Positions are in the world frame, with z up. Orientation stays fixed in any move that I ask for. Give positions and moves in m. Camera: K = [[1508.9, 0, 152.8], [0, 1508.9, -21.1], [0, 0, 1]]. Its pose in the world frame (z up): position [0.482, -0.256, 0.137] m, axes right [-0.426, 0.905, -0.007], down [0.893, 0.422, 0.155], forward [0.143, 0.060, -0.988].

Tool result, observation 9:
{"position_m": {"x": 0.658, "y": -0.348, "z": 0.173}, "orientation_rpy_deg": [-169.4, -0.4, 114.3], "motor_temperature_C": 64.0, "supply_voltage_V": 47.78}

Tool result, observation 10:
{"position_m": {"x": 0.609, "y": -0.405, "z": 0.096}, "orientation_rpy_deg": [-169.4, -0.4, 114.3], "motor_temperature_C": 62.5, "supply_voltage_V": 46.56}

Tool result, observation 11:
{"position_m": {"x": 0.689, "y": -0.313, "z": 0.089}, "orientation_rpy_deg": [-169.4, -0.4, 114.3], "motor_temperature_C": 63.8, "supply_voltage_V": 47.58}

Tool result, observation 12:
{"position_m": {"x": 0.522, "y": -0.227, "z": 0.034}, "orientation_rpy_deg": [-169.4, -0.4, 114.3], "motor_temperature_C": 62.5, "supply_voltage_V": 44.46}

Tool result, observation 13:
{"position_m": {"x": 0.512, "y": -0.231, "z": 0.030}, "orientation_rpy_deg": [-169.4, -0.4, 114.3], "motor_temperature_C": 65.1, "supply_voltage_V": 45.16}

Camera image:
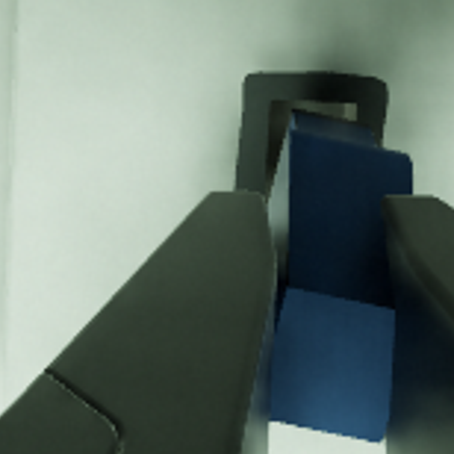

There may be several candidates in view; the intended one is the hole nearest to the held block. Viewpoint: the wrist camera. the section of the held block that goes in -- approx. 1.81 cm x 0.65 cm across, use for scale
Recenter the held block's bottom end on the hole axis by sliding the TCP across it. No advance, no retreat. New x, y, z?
{"x": 0.512, "y": -0.231, "z": 0.030}
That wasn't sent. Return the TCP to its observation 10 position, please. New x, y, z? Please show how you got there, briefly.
Now at {"x": 0.512, "y": -0.231, "z": 0.030}
Move by {"x": 0.097, "y": -0.174, "z": 0.066}
x: 0.512 + 0.097 = 0.609
y: -0.231 - 0.174 = -0.405
z: 0.030 + 0.066 = 0.096
Answer: {"x": 0.609, "y": -0.405, "z": 0.096}
